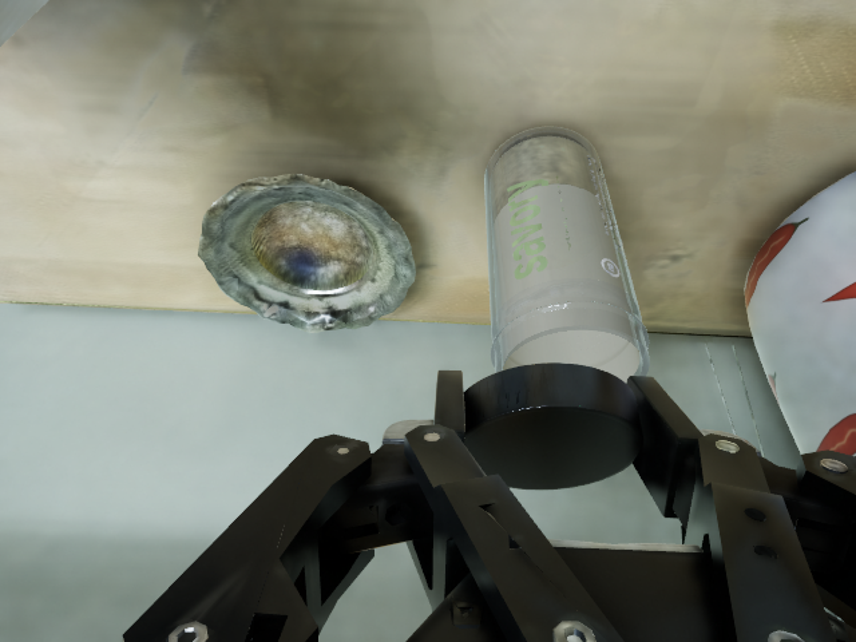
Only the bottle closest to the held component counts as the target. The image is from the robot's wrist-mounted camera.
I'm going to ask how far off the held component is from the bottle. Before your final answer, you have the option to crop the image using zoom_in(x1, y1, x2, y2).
zoom_in(350, 220, 770, 640)
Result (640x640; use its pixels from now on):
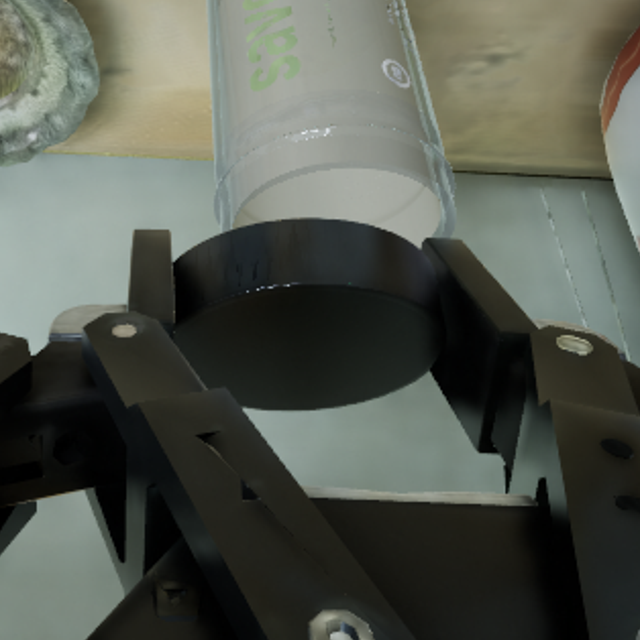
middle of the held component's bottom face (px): (293, 294)
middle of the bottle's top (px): (336, 232)
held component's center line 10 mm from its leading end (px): (298, 342)
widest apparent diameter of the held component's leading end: 277 px
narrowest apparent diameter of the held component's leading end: 137 px
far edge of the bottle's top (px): (341, 291)
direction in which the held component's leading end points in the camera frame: [0.03, -0.78, 0.63]
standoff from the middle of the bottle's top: 15 mm
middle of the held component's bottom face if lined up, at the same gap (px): (346, 300)
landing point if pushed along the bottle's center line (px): (285, 226)
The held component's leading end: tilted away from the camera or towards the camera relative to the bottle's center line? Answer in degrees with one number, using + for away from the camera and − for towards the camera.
-1
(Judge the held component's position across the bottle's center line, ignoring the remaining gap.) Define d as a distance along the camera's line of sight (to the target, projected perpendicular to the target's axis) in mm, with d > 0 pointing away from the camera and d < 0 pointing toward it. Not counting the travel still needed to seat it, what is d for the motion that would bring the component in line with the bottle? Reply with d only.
4
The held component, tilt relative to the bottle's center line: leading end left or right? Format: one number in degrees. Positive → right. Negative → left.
0
